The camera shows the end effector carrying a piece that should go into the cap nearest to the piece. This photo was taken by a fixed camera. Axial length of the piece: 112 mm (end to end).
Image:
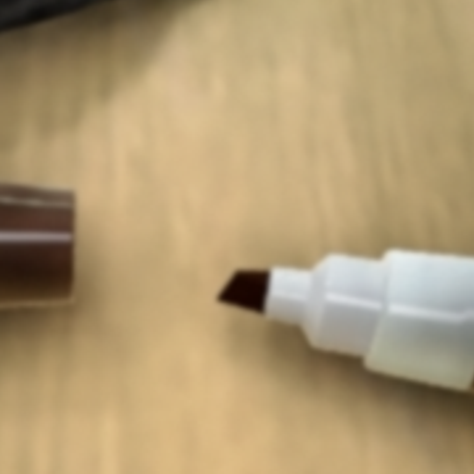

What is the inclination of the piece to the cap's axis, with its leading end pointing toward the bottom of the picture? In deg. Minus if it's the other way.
-8
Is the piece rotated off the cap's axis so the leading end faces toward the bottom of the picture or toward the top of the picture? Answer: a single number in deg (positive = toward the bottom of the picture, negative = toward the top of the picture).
-8
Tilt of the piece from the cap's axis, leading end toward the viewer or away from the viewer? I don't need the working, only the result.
Away
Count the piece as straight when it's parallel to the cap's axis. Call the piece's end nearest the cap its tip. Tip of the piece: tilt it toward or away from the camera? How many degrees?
Toward, 7°
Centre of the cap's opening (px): [74, 246]
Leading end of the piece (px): [218, 287]
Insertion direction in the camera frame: [-1.00, -0.03, 0.09]
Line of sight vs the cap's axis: 90°
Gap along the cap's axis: 19 mm
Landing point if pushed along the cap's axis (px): [73, 284]
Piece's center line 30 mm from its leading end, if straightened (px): [448, 292]
